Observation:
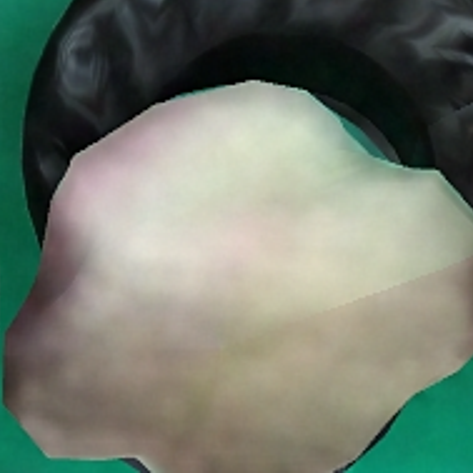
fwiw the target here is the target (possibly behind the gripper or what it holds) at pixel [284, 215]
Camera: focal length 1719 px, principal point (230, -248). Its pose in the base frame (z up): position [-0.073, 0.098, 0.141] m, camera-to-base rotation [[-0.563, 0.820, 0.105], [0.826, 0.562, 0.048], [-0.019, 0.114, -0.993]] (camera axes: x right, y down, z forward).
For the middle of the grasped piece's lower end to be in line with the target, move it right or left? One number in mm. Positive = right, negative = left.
3

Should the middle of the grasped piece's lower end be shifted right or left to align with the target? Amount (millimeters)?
Right, 3 mm

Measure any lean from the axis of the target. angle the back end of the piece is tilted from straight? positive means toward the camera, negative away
+6°

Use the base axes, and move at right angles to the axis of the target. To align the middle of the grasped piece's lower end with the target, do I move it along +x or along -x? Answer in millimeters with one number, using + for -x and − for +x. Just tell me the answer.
3

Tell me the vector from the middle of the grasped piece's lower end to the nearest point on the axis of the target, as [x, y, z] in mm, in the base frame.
[-3.3, 1.4, 0.0]

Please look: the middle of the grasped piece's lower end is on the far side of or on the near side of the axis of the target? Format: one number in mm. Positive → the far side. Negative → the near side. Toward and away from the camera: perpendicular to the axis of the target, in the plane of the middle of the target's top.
2

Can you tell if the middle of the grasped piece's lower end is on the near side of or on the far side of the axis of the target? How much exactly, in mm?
Far side, 2 mm

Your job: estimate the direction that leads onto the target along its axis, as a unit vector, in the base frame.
[0.00, 0.00, -1.00]

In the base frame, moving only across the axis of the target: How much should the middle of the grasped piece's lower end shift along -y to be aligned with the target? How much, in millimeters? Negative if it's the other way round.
-1

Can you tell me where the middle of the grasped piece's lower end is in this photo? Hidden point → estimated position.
(240, 267)

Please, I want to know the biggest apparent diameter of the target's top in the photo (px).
265 px

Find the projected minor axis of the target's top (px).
252 px

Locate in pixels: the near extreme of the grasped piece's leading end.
(241, 84)

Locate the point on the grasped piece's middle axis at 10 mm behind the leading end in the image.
(238, 317)

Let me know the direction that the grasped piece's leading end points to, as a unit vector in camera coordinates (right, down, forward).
[0.02, -0.01, 1.00]

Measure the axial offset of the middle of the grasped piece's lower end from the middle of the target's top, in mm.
4 mm

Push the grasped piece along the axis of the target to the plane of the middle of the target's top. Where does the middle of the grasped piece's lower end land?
(241, 242)

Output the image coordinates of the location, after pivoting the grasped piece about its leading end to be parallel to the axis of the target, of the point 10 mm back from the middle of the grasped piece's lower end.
(238, 333)
